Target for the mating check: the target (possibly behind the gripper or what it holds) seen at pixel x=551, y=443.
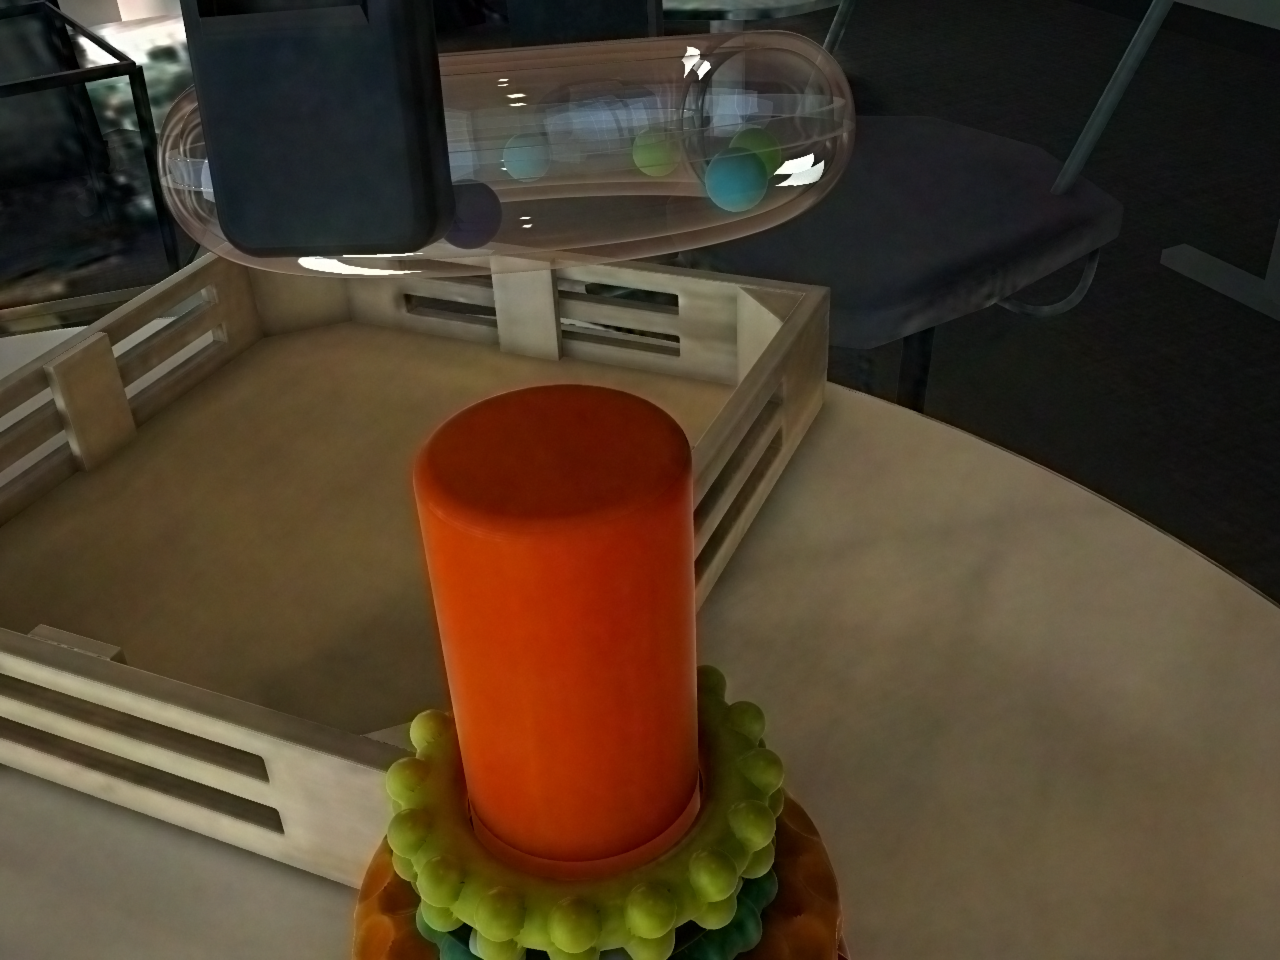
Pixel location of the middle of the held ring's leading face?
(522, 229)
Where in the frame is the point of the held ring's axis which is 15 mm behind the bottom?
(509, 106)
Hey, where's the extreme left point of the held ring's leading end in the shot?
(226, 254)
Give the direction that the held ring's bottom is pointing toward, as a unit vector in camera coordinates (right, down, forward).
[0.07, 0.94, 0.32]
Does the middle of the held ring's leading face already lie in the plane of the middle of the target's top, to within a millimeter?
no
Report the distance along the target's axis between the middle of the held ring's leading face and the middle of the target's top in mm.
33.5 mm
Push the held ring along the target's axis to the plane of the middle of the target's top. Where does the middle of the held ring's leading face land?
(544, 452)
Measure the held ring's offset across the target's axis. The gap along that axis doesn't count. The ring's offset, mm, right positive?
-1.0 mm
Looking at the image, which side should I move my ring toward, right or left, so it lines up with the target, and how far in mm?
Right, 1.0 mm
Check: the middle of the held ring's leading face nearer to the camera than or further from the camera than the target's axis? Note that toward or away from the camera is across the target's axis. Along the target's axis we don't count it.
nearer
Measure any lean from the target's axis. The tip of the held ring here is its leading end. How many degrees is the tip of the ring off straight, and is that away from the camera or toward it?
15°, toward the camera
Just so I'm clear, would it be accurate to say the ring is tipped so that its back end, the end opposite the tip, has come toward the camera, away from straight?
No
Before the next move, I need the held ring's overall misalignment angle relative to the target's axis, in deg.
15°
